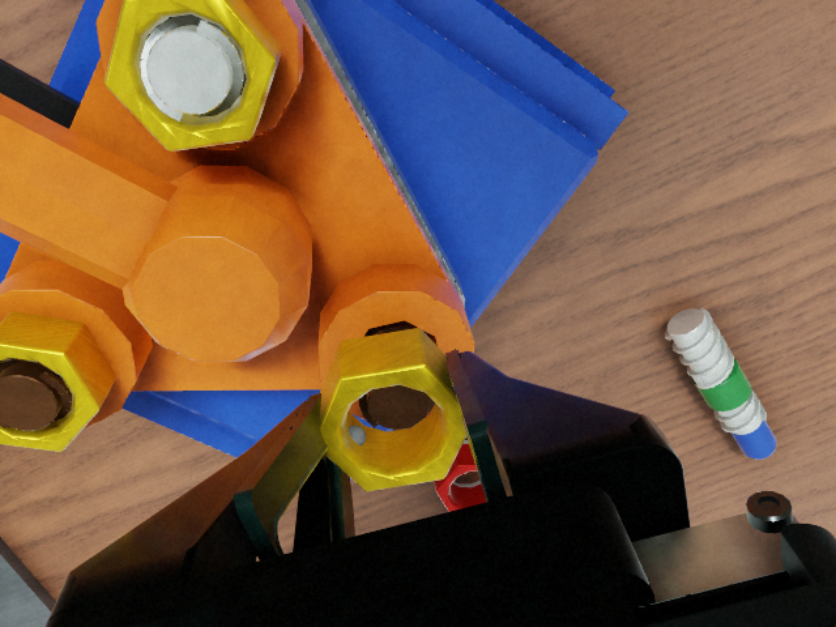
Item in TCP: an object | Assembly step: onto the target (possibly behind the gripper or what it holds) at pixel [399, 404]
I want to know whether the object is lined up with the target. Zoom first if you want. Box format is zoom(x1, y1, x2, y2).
zoom(290, 210, 590, 510)
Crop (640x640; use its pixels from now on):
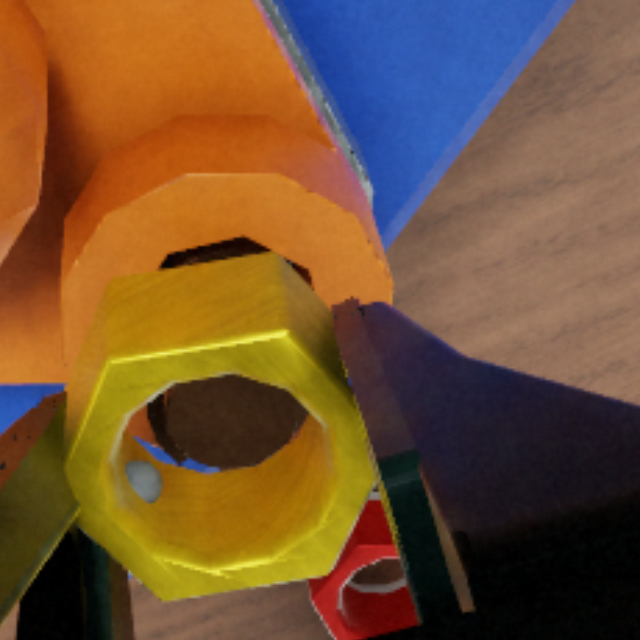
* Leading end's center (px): (216, 384)
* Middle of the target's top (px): (233, 414)
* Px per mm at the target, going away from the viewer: 7.1
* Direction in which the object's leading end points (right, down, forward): [-0.07, -0.45, 0.89]
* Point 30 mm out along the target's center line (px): (251, 586)
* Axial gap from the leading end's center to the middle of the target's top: 13.4 mm
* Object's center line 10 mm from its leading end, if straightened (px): (221, 439)
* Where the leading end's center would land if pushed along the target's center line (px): (210, 318)
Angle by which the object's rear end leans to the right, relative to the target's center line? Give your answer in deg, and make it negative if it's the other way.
-1
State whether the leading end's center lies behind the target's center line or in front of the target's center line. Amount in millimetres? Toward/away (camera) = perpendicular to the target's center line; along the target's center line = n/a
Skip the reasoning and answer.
13.5 mm in front
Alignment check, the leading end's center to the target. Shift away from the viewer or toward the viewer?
Away
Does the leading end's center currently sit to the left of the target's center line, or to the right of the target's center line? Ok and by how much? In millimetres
1.5 mm left
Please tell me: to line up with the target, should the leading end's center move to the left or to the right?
Right
